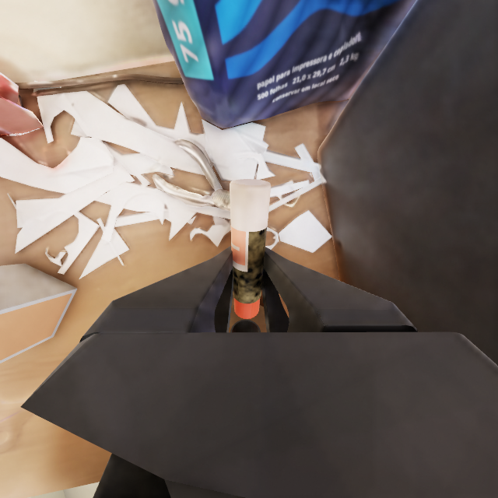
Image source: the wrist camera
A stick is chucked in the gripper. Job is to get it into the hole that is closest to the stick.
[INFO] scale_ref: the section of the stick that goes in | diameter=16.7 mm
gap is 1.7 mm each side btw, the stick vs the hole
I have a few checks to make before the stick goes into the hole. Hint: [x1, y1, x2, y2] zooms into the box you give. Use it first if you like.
[190, 220, 340, 370]
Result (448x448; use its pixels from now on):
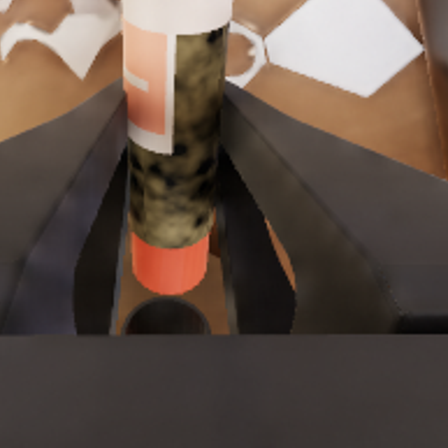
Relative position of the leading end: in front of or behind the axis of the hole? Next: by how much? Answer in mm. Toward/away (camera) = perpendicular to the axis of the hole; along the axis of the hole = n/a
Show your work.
Leading end at [169, 265], hole at [166, 335]
Gap along the axis ≈ 22.5 mm
Pushed straight in, it lands at [167, 326]
Its miss has a component of 8.4 px away from the viewer
Scale that way ≈ 3.69 px/mm
Offset = 8.4 / 3.69 = 2.3 mm
Answer: behind, 2.3 mm
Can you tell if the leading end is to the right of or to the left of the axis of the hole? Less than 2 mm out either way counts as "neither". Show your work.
Leading end at [169, 265], hole at [166, 335]
Gap along the axis ≈ 22.5 mm
Pushed straight in, it lands at [167, 326]
Its miss has a component of 1.3 px to the right
Scale that way ≈ 4.02 px/mm
Offset = 1.3 / 4.02 = 0.3 mm
Answer: neither
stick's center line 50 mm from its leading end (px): [175, 74]
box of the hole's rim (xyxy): [124, 299, 207, 376]
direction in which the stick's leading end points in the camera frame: [-0.03, 0.86, 0.51]
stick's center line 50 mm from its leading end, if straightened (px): [174, 74]
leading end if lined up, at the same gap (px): [167, 273]
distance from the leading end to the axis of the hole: 2.3 mm
